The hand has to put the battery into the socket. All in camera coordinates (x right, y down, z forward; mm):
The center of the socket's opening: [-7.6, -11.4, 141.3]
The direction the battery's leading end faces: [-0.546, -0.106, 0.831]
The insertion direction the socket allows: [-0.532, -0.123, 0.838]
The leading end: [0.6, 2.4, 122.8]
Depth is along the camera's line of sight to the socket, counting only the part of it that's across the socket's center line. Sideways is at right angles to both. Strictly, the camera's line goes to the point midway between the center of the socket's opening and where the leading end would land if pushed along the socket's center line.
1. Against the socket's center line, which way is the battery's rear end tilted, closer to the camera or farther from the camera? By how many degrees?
Farther, 1°
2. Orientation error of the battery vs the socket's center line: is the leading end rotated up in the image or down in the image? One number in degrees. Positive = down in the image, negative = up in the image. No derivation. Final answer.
1
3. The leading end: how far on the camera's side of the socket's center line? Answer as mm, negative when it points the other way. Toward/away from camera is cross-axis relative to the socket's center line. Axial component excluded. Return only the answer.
1.4
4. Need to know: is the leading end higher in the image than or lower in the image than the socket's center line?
Lower
